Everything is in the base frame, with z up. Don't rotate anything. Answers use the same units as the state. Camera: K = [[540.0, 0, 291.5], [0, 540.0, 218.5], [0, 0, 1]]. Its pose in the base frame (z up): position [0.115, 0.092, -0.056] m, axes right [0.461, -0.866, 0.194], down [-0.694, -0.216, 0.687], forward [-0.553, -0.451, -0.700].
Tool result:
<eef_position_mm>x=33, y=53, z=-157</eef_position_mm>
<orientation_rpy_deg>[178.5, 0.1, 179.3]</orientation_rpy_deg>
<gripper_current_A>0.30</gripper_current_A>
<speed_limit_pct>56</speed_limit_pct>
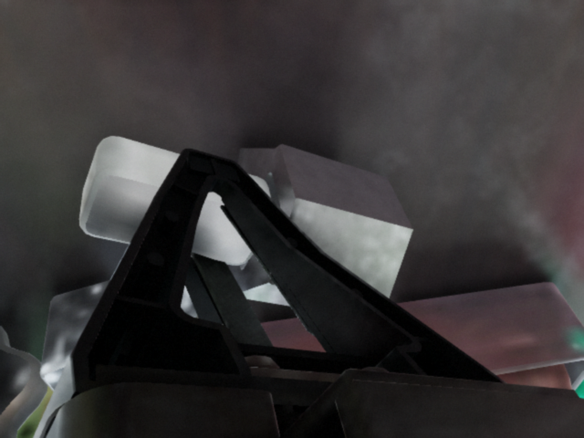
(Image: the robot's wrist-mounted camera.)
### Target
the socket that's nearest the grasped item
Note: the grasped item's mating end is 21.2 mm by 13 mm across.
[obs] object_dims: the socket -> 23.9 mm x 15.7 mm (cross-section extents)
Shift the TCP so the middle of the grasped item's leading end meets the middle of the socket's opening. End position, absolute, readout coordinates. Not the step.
x=31, y=52, z=-161

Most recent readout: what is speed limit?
56%
